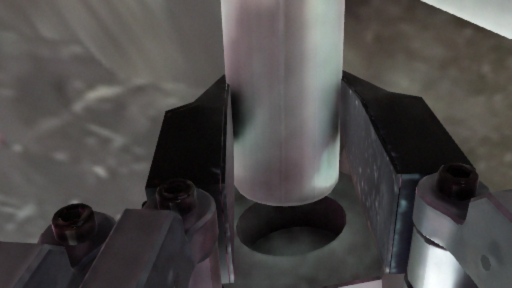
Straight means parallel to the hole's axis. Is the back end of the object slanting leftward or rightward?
It slants rightward.
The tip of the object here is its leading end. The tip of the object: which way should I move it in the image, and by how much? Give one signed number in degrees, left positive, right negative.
-7°
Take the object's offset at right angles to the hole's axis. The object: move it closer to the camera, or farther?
Closer
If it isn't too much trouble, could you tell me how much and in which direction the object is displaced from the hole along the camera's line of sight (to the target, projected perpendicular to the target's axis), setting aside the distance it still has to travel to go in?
6 mm away from the camera
